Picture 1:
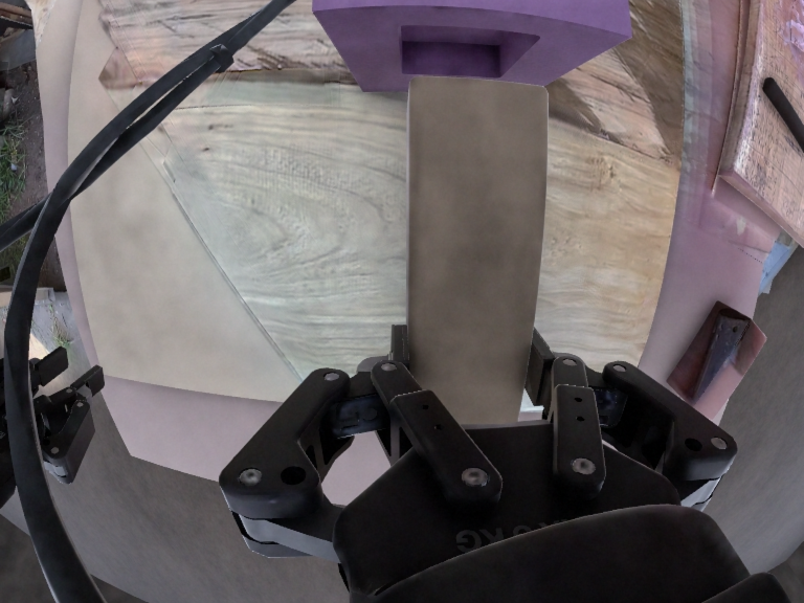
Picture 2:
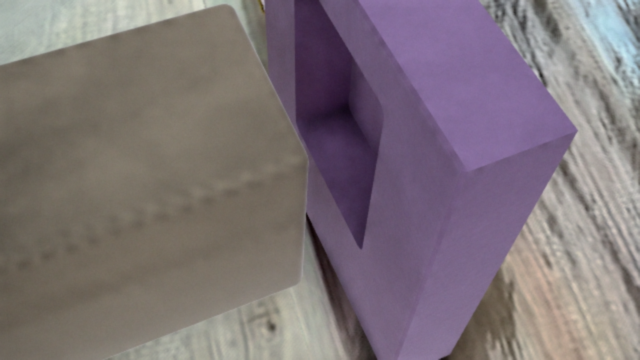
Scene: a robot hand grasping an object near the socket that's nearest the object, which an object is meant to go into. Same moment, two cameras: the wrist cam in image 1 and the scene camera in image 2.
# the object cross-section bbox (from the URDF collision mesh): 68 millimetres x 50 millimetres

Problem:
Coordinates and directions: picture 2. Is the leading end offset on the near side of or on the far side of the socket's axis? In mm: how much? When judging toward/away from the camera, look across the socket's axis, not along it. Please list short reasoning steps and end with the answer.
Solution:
Picture 2: leading end at (272, 154), socket at (330, 119)
Picture 1: leading end at (466, 96), socket at (459, 55)
Let g be the gap along the axis, d the offset away from picture 2's camera, and s the offset downward in picture 2
s ≈ 3.8 mm
In picture 2 it looks 17.6 mm out along the axis: 0.96 g + 0.27 d = 17.6
In picture 1 it looks 2.6 mm across the axis (right is positive): -0.65 d + 0.76 s = 2.6
Solving: g = 18.2 mm, d = 0.4 mm
Final answer: 0.4 mm to the far side

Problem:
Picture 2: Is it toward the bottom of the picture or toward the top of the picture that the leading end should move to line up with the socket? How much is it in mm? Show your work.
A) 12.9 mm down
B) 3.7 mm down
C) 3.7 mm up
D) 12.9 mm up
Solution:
Leading end at (272, 154), socket at (330, 119)
Gap along the axis ≈ 18.2 mm
Pushed straight in, it lands at (334, 132)
Its miss has a component of 13.9 px toward the bottom of the picture
Scale that way ≈ 3.71 px/mm
Offset = 13.9 / 3.71 = 3.7 mm
Final answer: C

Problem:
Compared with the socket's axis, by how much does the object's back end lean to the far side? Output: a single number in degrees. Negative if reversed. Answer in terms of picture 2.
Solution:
0

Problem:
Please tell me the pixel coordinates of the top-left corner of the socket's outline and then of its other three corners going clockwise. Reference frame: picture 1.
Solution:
(397, 25), (542, 36), (499, 78), (401, 74)

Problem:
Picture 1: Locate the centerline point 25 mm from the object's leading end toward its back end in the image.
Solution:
(465, 152)

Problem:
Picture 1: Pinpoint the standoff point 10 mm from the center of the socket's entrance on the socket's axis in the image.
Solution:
(459, 77)

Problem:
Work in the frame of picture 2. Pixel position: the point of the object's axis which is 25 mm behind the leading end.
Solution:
(181, 184)

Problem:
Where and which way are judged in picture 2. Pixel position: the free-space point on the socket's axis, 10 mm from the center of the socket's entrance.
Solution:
(296, 130)

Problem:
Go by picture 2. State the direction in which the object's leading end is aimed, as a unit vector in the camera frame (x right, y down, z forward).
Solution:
[0.92, -0.32, 0.24]

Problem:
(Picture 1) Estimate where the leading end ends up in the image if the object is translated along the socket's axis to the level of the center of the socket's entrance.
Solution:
(465, 57)

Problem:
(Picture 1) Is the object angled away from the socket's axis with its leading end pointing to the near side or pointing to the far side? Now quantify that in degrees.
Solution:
1° to the far side

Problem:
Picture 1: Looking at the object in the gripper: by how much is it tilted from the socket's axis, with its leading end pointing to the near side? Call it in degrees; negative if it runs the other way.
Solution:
-1

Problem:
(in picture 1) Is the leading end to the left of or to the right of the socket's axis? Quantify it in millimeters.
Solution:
2.6 mm right

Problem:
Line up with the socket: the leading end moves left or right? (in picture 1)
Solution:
left
